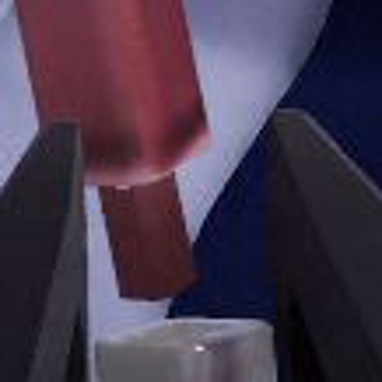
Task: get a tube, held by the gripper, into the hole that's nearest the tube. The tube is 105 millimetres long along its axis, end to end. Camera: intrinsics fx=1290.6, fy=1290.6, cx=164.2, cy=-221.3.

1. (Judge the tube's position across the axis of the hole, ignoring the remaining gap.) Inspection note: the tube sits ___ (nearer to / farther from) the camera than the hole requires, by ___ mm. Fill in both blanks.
Farther from, 7.9 mm

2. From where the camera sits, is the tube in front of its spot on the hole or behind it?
behind

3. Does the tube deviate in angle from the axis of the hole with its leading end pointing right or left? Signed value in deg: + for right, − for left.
7

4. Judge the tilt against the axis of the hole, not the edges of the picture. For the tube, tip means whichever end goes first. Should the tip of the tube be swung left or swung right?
It should be swung left.

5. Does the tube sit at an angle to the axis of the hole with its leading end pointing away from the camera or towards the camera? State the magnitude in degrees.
14° away

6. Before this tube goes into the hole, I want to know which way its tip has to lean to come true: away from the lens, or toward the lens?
Toward the lens

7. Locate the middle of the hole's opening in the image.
(183, 329)

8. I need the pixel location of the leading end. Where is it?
(158, 285)

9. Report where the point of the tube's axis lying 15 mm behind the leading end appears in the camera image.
(124, 121)

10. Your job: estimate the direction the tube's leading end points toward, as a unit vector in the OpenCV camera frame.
[0.20, 0.98, -0.02]

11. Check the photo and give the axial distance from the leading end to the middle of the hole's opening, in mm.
2.8

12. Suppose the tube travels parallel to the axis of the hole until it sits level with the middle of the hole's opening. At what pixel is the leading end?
(160, 318)

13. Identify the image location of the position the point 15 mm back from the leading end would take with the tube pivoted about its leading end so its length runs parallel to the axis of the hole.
(145, 114)
